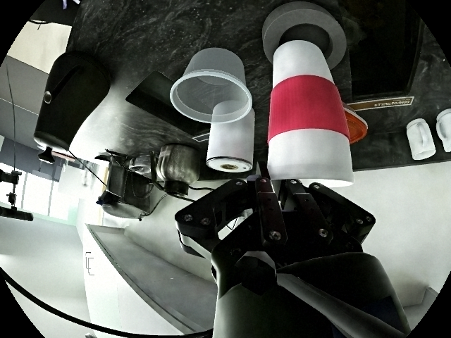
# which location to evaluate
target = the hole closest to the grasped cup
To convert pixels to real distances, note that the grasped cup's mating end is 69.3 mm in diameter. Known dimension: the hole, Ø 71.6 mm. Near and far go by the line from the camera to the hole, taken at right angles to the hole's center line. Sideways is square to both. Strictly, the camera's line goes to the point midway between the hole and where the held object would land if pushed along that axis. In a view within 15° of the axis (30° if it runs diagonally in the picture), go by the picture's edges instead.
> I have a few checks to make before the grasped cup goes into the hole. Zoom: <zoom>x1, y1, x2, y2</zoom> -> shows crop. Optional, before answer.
<zoom>170, 0, 410, 240</zoom>
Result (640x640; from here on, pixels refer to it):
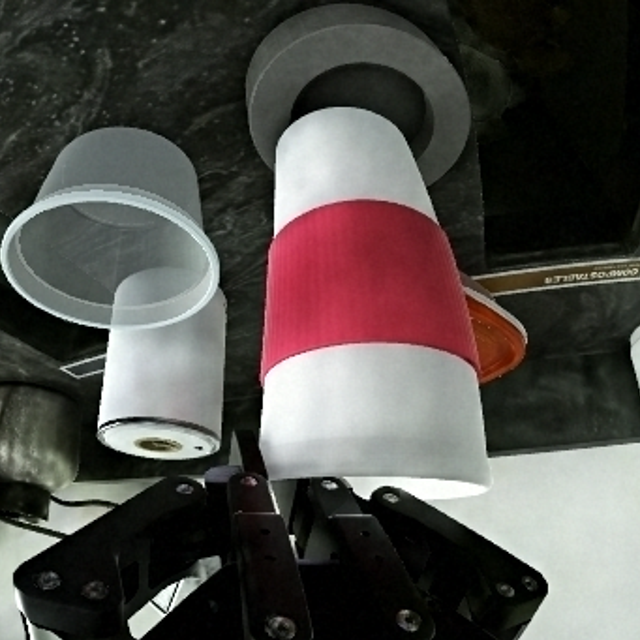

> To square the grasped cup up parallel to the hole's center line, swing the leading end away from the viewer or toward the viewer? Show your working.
Leading end at (342, 157)
50 mm back along its center line: (356, 234)
If it were straight, that would be at (361, 226)
The difference has a component of 7.0 px away from the viewer
At about 1.55 px/mm, that's 7.0 / 1.55 = 4.5 mm
Its tail end leans asin(4.5 / 50) = 5° that way, so its leading end points toward the viewer
Final answer: Away

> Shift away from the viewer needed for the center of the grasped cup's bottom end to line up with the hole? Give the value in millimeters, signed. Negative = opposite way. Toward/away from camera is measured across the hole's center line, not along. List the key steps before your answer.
Leading end at (342, 157), hole at (363, 125)
Gap along the axis ≈ 3.9 mm
Pushed straight in, it lands at (341, 152)
Its miss has a component of 21.5 px away from the viewer
Scale that way ≈ 1.6 px/mm
Offset = 21.5 / 1.6 = 13.4 mm
Final answer: -13.4

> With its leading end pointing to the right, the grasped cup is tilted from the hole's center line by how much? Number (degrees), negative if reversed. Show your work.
Leading end at (342, 157)
50 mm back along its center line: (356, 234)
If it were straight, that would be at (361, 226)
The difference has a component of 6.5 px to the left
At about 2.21 px/mm, that's 6.5 / 2.21 = 2.9 mm
Its tail end leans asin(2.9 / 50) = 3° that way, so its leading end points to the right
Final answer: 3

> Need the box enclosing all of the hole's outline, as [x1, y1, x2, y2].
[290, 62, 434, 179]

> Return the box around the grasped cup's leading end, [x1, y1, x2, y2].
[275, 105, 408, 199]

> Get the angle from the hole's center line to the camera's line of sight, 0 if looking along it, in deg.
35

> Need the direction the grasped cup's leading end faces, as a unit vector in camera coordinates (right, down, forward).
[0.09, -0.98, 0.16]

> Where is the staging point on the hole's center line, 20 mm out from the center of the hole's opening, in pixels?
(373, 149)

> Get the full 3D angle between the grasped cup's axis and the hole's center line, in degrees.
6
